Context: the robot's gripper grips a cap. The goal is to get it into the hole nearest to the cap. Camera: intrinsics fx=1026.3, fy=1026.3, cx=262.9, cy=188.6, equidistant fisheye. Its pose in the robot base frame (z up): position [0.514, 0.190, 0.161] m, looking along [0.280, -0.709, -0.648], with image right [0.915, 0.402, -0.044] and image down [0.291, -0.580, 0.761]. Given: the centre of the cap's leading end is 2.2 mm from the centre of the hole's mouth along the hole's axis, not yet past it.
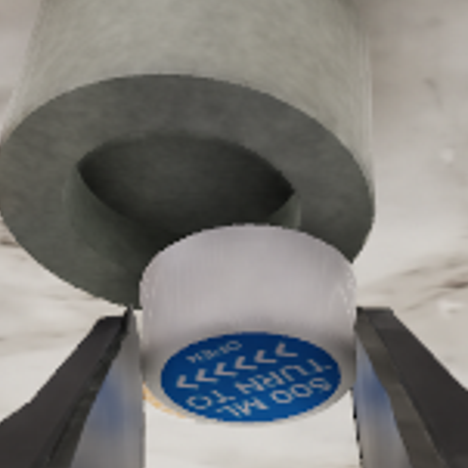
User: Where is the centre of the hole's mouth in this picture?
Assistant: [180, 213]
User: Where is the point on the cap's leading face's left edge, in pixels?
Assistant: [140, 287]
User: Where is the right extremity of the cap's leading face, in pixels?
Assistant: [355, 294]
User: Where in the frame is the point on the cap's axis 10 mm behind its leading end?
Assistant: [249, 350]
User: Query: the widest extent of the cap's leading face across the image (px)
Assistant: 216 px
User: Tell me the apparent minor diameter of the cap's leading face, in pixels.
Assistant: 124 px
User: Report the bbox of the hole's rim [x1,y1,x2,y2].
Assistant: [63, 130, 300, 282]
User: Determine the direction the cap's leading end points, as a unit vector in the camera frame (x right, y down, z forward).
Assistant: [-0.03, -0.76, 0.65]
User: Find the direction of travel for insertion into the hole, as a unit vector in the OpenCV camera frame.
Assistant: [0.04, -0.76, 0.65]
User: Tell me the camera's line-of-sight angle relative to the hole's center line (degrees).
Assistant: 51°
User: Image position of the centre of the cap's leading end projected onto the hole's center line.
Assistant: [179, 226]
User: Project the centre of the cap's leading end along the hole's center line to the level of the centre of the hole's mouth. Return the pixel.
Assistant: [249, 278]
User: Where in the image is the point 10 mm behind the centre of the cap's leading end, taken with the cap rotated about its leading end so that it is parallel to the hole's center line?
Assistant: [244, 350]
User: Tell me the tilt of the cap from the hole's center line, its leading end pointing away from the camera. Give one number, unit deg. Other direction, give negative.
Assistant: 1
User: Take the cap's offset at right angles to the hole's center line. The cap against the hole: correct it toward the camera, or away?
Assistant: toward the camera
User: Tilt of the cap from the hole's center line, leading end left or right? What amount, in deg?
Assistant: Left, 4°
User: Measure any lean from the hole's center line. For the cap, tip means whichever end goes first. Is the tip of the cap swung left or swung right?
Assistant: It's swung left.
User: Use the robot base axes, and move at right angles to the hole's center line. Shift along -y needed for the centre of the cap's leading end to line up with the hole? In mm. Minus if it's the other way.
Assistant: -10
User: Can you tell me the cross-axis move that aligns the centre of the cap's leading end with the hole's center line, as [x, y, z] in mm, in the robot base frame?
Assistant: [-14.2, 9.6, 0.0]
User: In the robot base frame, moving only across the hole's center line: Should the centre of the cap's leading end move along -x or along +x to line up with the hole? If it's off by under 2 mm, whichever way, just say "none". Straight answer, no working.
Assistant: -x
